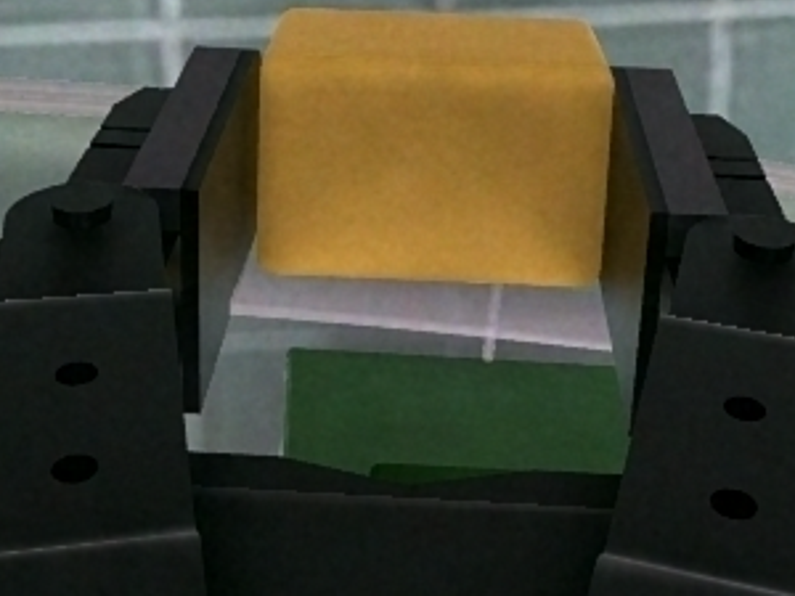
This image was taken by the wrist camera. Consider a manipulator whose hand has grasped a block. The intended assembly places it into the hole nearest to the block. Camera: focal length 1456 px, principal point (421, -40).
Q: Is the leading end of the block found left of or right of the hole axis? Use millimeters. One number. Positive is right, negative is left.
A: -15.2
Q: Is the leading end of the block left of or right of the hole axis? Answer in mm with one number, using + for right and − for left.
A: -15.2
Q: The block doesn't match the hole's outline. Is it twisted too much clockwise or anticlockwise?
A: clockwise
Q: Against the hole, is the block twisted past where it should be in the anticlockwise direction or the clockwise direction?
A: clockwise
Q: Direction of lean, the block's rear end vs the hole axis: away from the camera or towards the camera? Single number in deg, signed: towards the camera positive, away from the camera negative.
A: 0.9
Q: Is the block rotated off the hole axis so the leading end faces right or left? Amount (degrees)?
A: 3.0° right
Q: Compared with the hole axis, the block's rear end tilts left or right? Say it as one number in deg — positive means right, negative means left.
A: -3.0
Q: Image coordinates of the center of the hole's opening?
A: (532, 524)
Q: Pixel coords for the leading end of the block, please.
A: (427, 243)
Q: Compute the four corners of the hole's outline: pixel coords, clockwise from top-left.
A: (368, 462), (665, 477), (715, 594), (376, 580)
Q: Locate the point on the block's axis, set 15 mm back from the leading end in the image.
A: (433, 114)
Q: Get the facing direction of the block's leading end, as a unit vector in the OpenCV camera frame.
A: [-0.04, 0.98, 0.20]
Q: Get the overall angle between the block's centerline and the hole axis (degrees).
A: 3.2
